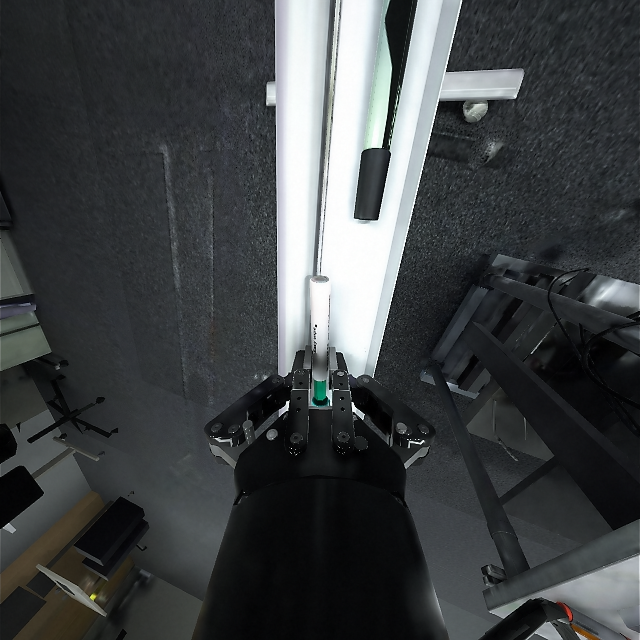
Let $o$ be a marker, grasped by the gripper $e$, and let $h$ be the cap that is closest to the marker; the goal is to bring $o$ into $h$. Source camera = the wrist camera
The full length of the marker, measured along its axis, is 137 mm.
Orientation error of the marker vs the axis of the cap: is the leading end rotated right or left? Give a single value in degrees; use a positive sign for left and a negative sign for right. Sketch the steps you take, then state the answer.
Leading end at [320, 395]
50 mm back along its center line: [320, 362]
If it were straight, that would be at [320, 357]
The difference has a component of 0.1 px left
At about 0.99 px/mm, that's 0.1 / 0.99 = 0.1 mm
Its rear end leans asin(0.1 / 50) = 0° that way
So: 0
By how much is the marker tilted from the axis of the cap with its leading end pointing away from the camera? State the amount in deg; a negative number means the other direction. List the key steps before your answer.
If it were straight, the marker would be seen about 46° from end-on
It's seen about 37° from end-on
Its rear end leans 46 - 37 = 9° toward the camera, so its leading end points away from the camera
So: 9
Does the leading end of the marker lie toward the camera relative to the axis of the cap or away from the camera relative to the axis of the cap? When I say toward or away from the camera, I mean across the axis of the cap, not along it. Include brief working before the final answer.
Leading end at [320, 395], cap at [320, 400]
Gap along the axis ≈ 3.0 mm
Pushed straight in, it lands at [320, 397]
Its miss has a component of 2.7 px away from the camera
Scale that way ≈ 0.67 px/mm
Offset = 2.7 / 0.67 = 4.0 mm
So: away
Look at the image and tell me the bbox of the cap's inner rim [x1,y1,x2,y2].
[313, 394, 327, 405]
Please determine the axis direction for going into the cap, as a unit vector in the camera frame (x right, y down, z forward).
[0.00, 0.92, 0.40]
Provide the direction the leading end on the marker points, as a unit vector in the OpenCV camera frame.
[0.00, 0.84, 0.54]
